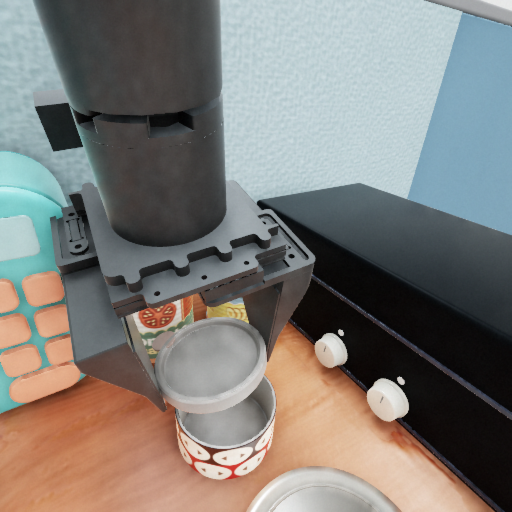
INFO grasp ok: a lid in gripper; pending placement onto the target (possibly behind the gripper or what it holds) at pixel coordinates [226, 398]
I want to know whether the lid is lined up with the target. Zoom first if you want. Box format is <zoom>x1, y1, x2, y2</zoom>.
<zoom>100, 280, 330, 510</zoom>
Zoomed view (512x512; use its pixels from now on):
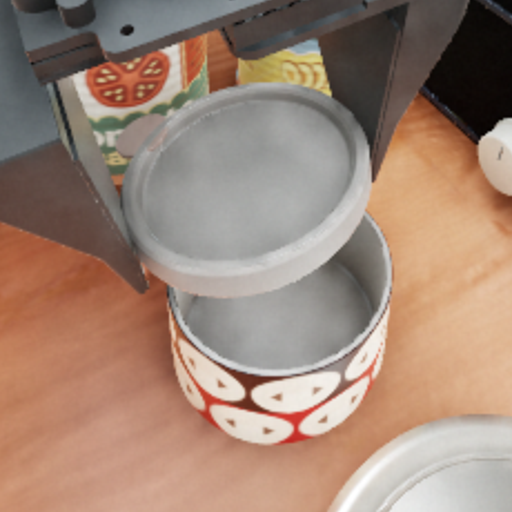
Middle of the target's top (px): [281, 263]
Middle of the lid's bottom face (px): [251, 186]
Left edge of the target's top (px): [165, 269]
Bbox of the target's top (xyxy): [166, 177, 394, 378]
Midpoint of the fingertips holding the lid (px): [253, 217]
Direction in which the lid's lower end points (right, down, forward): [0.10, 0.86, 0.49]
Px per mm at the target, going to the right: 3.6
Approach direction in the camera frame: [-0.06, 0.87, 0.49]
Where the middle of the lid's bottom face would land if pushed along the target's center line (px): [251, 238]
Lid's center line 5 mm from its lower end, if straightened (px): [250, 173]

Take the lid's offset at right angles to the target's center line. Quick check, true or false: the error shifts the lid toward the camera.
False

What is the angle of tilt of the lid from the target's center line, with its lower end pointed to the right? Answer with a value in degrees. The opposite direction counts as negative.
9

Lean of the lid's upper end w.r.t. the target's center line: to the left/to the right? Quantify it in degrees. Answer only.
9° left

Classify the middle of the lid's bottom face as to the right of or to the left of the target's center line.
Left

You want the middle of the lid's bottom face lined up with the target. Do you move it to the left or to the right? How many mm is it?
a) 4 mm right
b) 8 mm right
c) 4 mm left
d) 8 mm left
b
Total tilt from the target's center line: 9°
